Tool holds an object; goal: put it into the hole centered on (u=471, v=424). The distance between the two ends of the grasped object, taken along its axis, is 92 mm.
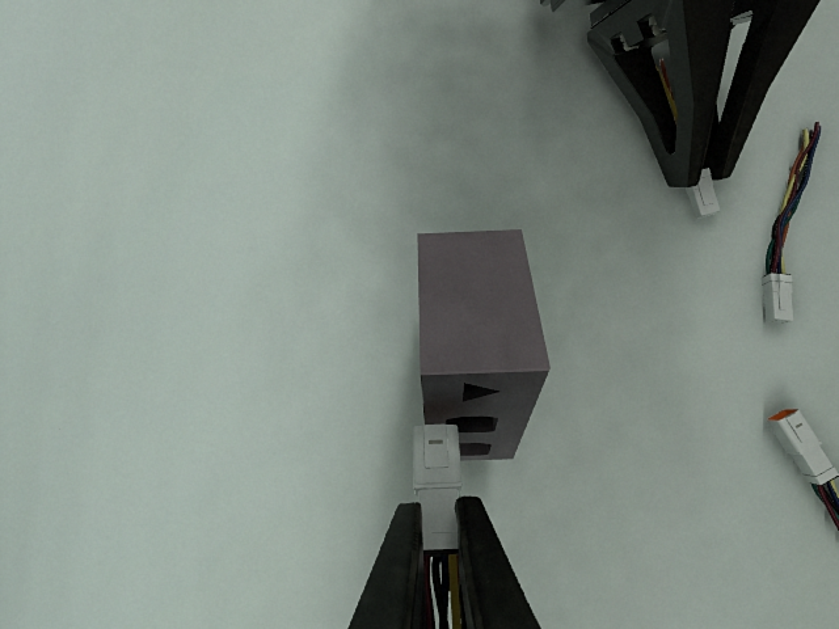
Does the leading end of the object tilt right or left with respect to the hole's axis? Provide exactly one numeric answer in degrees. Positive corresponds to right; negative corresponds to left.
0
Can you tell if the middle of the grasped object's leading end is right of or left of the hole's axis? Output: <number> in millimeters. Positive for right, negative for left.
-9.2
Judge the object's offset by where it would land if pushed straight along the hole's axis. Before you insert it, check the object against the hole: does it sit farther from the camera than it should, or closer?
Closer
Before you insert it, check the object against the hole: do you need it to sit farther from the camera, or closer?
Farther
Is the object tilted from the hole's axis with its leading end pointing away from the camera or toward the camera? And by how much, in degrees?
1° toward
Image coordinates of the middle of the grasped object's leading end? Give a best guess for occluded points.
(435, 430)
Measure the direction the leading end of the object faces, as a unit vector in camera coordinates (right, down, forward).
[-0.03, -0.83, 0.56]
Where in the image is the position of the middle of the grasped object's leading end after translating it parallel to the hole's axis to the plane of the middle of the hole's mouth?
(434, 410)
